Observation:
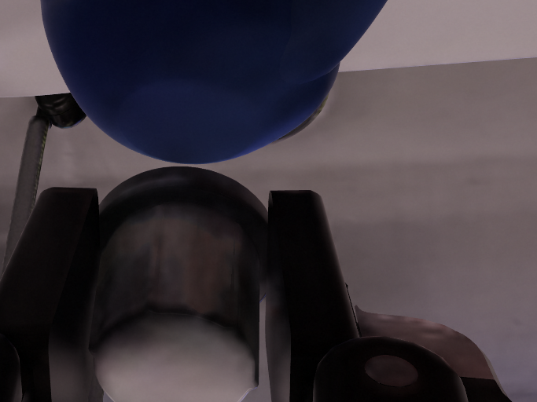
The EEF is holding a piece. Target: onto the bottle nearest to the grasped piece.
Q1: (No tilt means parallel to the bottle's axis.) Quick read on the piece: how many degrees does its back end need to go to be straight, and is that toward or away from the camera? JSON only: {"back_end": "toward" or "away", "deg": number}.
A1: {"back_end": "away", "deg": 21.4}
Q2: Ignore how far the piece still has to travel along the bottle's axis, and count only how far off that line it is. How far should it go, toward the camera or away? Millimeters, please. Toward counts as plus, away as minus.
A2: -5.3 mm
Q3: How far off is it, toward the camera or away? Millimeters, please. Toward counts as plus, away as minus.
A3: +5.3 mm
